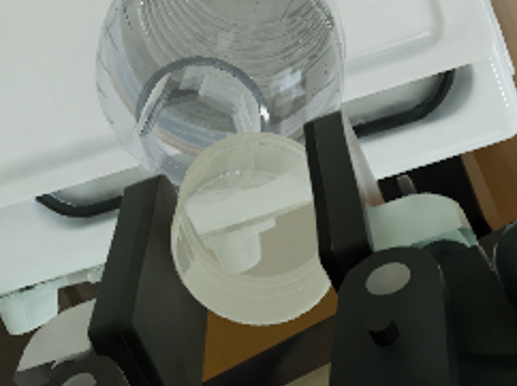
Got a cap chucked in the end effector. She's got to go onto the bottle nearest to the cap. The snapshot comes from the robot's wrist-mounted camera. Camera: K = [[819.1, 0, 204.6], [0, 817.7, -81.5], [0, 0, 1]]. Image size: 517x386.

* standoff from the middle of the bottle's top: 20.4 mm
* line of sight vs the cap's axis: 27 degrees
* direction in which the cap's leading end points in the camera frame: [0.12, -0.12, 0.99]
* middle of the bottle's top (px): (195, 144)
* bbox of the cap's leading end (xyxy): [178, 131, 340, 284]
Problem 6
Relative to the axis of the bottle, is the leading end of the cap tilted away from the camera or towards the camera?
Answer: away
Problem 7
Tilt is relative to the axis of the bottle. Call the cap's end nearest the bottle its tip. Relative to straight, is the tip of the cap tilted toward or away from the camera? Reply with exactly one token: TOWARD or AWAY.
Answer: AWAY
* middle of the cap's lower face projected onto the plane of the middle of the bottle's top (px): (264, 153)
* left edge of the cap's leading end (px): (179, 190)
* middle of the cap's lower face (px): (258, 208)
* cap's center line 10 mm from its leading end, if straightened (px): (254, 242)
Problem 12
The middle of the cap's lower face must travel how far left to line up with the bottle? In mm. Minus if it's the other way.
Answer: 13.7
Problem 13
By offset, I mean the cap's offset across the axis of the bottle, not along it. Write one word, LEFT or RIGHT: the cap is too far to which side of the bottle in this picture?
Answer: RIGHT
